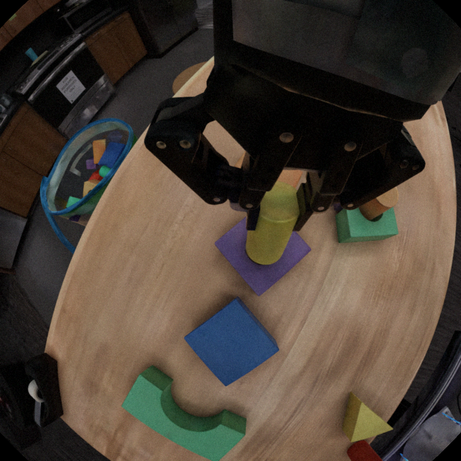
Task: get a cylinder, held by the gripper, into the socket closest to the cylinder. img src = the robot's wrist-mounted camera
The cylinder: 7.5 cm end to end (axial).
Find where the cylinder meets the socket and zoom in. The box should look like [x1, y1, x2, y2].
[210, 180, 330, 300]
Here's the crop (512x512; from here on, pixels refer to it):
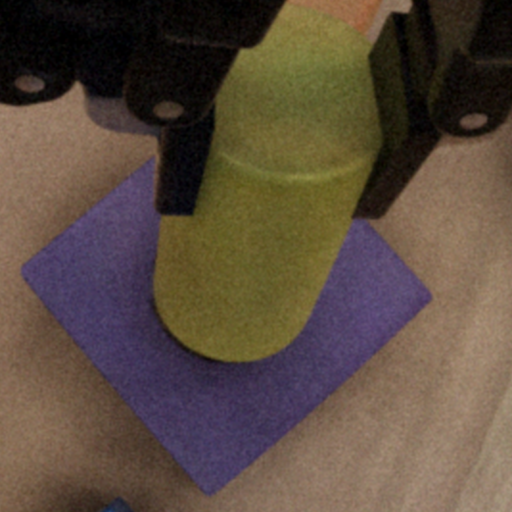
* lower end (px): (233,288)
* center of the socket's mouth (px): (227,284)
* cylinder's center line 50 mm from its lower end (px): (266,168)
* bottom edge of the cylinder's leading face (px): (239,363)
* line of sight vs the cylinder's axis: 28.0 degrees
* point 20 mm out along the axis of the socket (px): (231,270)
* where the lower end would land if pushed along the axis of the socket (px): (231,295)
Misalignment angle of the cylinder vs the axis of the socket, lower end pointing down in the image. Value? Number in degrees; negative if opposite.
17.8
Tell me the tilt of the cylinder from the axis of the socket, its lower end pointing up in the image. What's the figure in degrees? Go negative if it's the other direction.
-17.8
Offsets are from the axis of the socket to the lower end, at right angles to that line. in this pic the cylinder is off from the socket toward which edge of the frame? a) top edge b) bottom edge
b
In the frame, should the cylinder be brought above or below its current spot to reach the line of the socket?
Above
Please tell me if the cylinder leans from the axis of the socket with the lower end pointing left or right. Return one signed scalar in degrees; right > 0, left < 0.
-5.0
